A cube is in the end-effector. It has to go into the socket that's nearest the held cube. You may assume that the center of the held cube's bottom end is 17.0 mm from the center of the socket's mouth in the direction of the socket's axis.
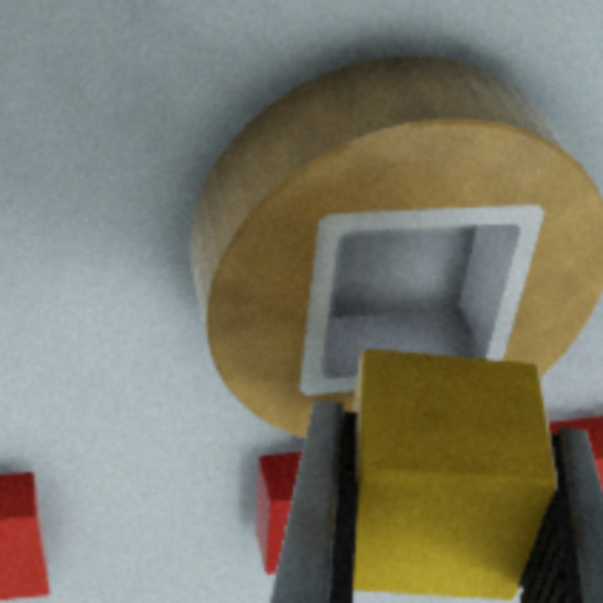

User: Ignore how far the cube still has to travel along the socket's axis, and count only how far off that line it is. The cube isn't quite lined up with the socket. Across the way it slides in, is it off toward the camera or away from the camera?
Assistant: away

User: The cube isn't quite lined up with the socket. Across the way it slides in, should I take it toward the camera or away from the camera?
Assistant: toward

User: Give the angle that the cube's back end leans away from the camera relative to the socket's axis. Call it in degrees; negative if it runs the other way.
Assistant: -8.1

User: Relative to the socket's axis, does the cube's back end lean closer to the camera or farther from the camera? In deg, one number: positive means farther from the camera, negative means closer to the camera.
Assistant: -8.1

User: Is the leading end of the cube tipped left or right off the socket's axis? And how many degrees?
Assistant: 13.4 deg right

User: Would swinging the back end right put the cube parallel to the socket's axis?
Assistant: yes
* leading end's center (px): [437, 417]
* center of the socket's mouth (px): [418, 303]
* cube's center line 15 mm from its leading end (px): [441, 484]
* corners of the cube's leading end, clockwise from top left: [361, 343], [540, 359], [504, 482], [344, 470]
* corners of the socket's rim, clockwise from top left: [339, 232], [522, 223], [484, 364], [320, 379]
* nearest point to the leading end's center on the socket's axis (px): [448, 371]
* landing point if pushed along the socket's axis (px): [409, 349]
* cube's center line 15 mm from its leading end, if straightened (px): [465, 485]
